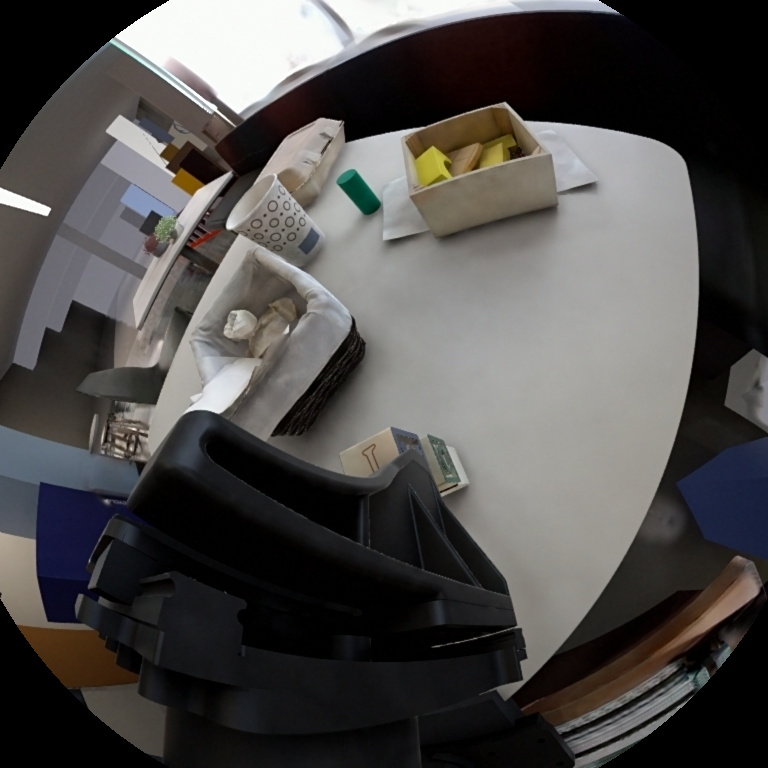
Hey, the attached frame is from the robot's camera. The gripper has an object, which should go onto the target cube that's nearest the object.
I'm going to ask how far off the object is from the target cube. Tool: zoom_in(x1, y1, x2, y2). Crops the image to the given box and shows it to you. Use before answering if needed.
zoom_in(340, 390, 470, 520)
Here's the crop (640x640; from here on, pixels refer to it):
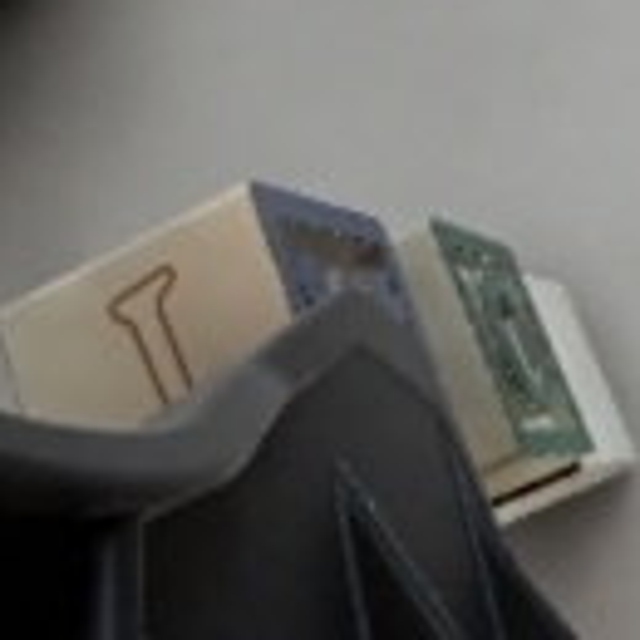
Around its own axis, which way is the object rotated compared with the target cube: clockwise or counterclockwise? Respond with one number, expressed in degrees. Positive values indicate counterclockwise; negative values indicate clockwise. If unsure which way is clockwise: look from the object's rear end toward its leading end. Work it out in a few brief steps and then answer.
Across its leading end, its midline runs from (265, 278) to (354, 532)
Matched to the target cube, that would run from (264, 278) to (355, 532)
So it's rolled about 1° clockwise
So: -1
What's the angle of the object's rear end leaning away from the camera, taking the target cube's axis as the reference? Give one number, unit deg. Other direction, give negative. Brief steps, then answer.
If it were straight, the object would be seen about 26° from end-on
It's seen about 28° from end-on
Its rear end leans 28 - 26 = 2° farther from the camera, so its leading end points closer to the camera
So: 2
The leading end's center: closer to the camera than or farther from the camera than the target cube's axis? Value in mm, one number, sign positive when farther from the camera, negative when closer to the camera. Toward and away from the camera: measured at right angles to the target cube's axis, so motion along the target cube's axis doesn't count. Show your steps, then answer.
Leading end at (308, 403), target cube at (359, 387)
Gap along the axis ≈ 10.4 mm
Pushed straight on, it lands at (348, 405)
Its miss has a component of 9.6 px farther from the camera
Scale that way ≈ 8.08 px/mm
Offset = 9.6 / 8.08 = 1.2 mm
So: 1.2
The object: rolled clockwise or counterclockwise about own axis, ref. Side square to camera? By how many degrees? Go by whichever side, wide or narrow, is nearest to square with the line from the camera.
24° counterclockwise
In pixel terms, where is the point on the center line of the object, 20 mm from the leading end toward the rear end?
(211, 399)
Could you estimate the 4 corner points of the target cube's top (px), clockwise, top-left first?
(208, 322), (429, 212), (528, 456), (289, 556)
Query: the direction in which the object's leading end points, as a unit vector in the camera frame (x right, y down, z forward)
[0.52, 0.26, 0.81]
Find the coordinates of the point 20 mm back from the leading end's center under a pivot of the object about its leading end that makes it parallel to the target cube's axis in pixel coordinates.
(217, 397)
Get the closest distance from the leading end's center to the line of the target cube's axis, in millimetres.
2.4
